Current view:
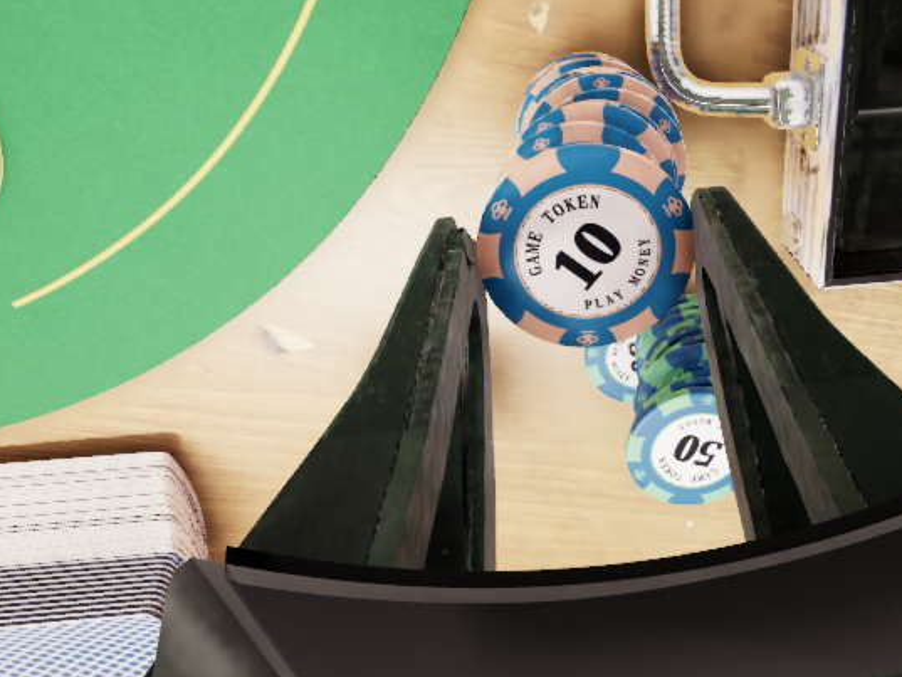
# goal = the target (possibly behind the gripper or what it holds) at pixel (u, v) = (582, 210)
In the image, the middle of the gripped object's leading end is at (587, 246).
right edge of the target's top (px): (669, 197)
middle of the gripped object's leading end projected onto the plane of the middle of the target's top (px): (579, 194)
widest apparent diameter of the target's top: 177 px
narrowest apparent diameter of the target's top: 163 px
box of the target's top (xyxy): [493, 124, 669, 287]
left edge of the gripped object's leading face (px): (479, 261)

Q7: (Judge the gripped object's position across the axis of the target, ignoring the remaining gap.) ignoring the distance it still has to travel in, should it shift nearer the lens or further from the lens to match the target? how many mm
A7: further from the lens, 4 mm
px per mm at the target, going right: 4.4

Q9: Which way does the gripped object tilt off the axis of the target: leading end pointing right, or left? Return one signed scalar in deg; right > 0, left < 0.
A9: 0
